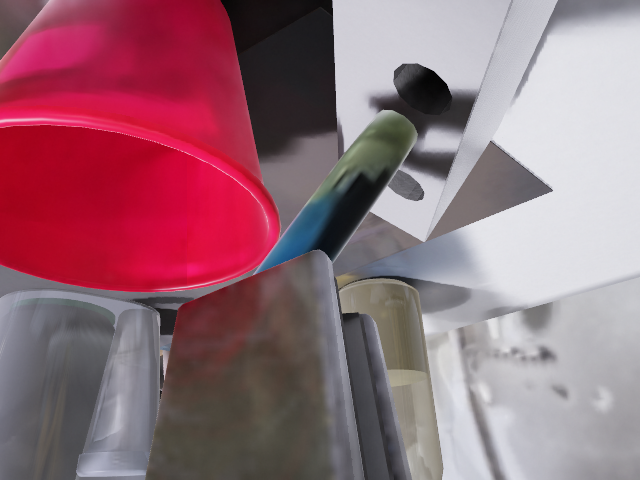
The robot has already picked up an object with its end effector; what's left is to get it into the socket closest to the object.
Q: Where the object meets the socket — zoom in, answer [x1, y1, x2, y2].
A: [260, 0, 550, 290]
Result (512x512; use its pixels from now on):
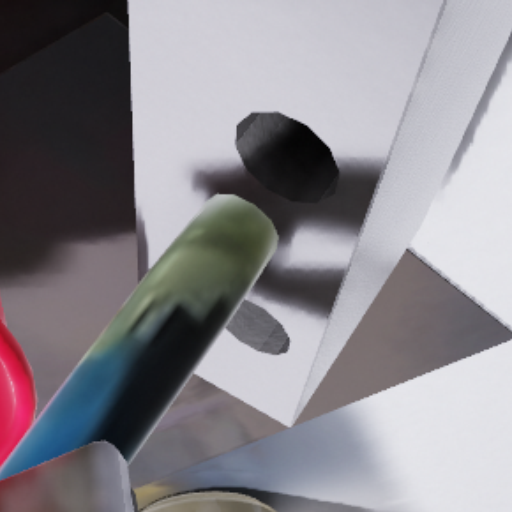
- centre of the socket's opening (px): (285, 159)
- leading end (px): (241, 224)
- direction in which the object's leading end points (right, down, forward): [0.56, -0.77, 0.31]
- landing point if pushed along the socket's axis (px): (271, 184)
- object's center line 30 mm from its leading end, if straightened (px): (93, 426)
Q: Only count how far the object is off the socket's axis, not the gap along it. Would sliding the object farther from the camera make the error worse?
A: Yes
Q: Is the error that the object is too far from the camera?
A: Yes
